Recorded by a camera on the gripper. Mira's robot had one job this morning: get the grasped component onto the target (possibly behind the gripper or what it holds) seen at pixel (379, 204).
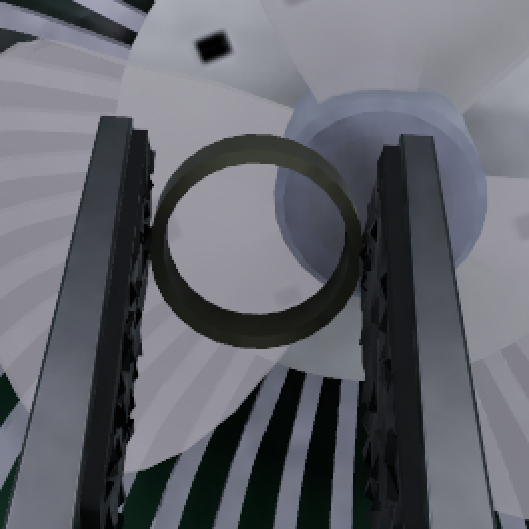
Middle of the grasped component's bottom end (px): [255, 232]
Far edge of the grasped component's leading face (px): [253, 326]
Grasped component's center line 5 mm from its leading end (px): [255, 245]
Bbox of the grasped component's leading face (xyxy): [154, 134, 358, 325]
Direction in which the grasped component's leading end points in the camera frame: [0.07, -0.30, 0.95]
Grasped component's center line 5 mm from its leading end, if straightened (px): [253, 244]
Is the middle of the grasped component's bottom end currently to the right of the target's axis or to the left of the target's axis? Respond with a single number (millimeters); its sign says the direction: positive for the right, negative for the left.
-17.2
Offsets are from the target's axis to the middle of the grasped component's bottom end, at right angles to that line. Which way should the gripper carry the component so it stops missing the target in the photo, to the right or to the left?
It should carry it to the right.
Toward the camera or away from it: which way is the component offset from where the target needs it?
Away
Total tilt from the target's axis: 4 degrees
